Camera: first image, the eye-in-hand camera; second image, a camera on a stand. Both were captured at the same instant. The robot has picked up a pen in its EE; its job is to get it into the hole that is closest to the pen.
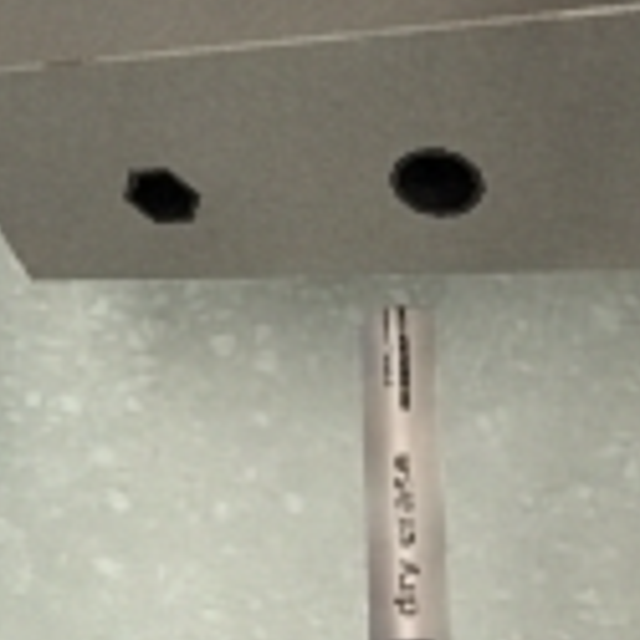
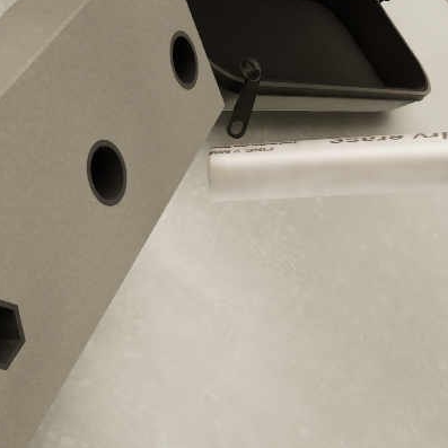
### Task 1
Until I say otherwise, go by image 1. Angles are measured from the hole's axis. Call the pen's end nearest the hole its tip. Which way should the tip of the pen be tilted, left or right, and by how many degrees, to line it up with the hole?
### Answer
Right, 15 degrees
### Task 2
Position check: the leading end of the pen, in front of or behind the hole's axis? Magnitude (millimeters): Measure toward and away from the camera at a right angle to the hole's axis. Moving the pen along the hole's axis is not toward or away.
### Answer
behind, 1.8 mm
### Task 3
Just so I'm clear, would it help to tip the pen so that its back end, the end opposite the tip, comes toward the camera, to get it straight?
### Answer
Yes
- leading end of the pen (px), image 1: (397, 323)
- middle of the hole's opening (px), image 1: (437, 183)
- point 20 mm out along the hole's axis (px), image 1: (407, 292)
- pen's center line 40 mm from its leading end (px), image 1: (408, 598)
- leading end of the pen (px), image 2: (212, 174)
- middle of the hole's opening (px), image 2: (107, 173)
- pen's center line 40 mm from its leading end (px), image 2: (430, 161)
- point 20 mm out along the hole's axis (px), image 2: (192, 166)
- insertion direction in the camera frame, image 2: [-0.90, -0.04, 0.44]
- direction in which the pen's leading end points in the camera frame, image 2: [-0.98, 0.01, 0.19]
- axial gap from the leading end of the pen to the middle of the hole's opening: 24.0 mm
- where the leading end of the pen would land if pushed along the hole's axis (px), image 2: (109, 182)
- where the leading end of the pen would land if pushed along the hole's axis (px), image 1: (433, 192)
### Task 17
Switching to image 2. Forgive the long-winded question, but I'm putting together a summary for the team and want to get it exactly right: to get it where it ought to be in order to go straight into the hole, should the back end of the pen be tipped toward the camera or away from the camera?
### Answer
Toward
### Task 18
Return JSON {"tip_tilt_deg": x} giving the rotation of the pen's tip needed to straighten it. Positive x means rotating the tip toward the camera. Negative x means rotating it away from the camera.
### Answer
{"tip_tilt_deg": -16}
